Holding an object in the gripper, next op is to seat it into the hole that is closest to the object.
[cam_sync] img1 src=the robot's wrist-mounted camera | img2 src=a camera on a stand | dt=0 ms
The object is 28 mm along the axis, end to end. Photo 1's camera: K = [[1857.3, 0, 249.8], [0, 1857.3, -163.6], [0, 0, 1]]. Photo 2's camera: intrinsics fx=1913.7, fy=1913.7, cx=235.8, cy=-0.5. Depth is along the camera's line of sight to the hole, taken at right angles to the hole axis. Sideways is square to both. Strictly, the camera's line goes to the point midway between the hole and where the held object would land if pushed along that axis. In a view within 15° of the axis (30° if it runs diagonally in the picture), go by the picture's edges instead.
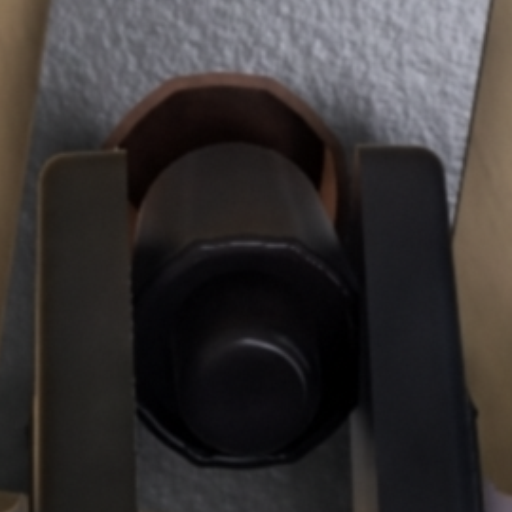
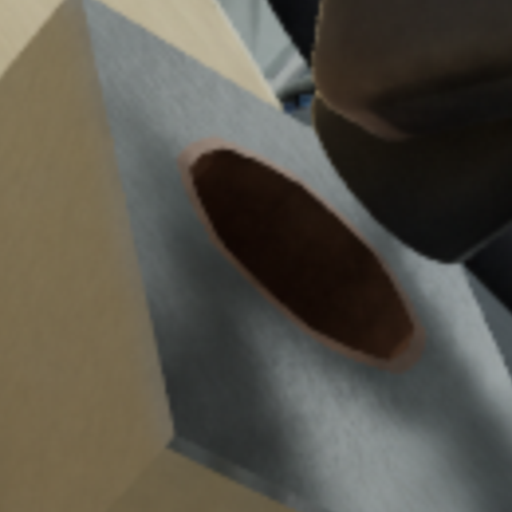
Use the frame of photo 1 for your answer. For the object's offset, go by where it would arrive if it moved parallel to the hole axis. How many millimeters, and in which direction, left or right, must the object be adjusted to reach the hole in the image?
0.7 mm, left
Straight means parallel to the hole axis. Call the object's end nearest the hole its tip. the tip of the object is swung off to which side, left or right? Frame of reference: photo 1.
left
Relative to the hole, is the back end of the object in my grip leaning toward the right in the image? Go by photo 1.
Yes
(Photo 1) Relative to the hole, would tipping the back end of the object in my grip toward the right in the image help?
No
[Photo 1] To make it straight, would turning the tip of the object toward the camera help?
No
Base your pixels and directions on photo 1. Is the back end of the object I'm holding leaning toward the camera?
No.
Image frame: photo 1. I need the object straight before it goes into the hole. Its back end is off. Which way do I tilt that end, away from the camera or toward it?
Toward the camera.
